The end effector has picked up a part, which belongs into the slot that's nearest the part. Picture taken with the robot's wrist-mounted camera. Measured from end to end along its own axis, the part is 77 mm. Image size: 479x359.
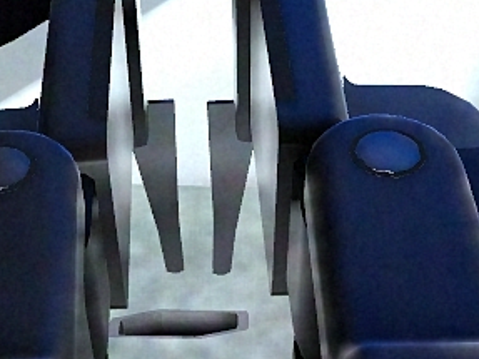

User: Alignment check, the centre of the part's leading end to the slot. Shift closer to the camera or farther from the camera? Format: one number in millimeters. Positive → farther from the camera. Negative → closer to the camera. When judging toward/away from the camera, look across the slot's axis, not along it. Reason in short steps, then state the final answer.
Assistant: Leading end at [198, 272], slot at [178, 323]
Gap along the axis ≈ 6.3 mm
Pushed straight in, it lands at [199, 304]
Its miss has a component of 18.1 px farther from the camera
Scale that way ≈ 4.74 px/mm
Offset = 18.1 / 4.74 = 3.8 mm
Final answer: -3.8
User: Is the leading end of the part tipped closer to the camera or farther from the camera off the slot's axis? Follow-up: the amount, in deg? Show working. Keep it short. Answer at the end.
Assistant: Leading end at [198, 272]
30 mm back along its center line: [189, 86]
If it were straight, that would be at [192, 87]
The difference has a component of 1.5 px farther from the camera
At about 4.07 px/mm, that's 1.5 / 4.07 = 0.4 mm
Its back end leans asin(0.4 / 30) = 1° that way, so its leading end points closer to the camera
Final answer: Closer, 1°
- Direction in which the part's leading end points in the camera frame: [0.04, 0.78, 0.62]
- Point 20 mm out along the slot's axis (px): [172, 213]
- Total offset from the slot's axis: 5.0 mm
